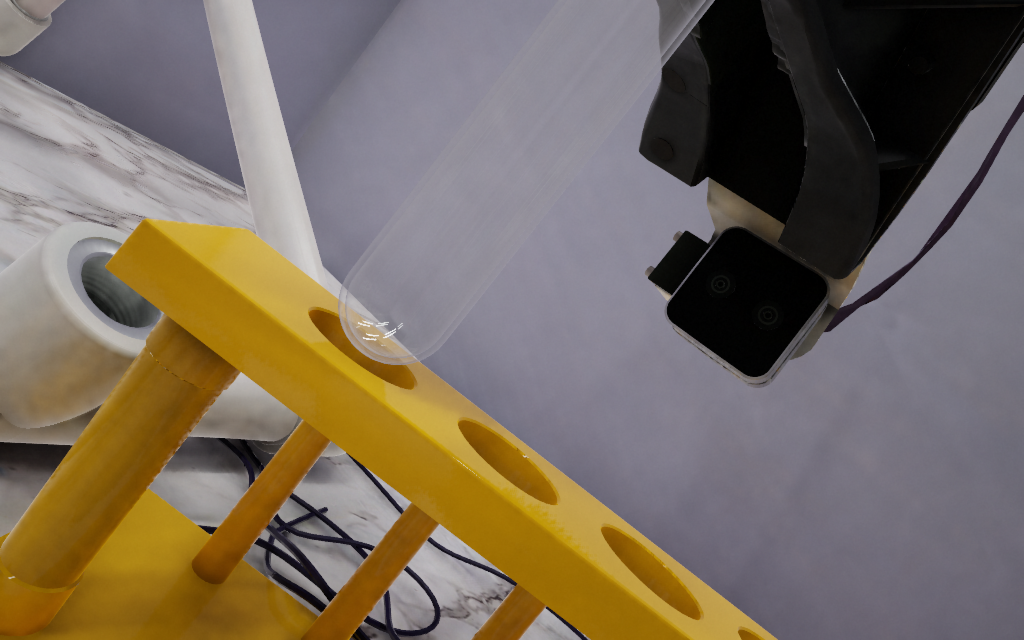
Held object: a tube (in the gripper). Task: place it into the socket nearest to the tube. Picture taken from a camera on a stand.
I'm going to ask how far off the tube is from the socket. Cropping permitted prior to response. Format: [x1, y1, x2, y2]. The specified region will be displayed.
[140, 0, 650, 510]
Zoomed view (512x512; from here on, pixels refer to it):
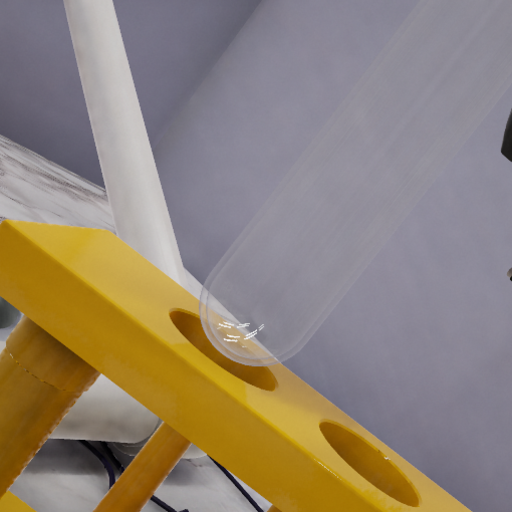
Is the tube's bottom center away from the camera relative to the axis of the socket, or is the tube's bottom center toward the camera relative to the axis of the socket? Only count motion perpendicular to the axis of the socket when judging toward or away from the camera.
Toward
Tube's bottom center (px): (223, 353)
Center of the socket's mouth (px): (225, 349)
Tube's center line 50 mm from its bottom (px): (411, 112)
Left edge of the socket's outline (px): (172, 310)
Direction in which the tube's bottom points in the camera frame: [-0.62, 0.78, 0.07]
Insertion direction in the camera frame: [-0.62, 0.78, 0.08]
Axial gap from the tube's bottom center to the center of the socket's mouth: 0 mm
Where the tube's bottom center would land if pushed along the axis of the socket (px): (222, 354)
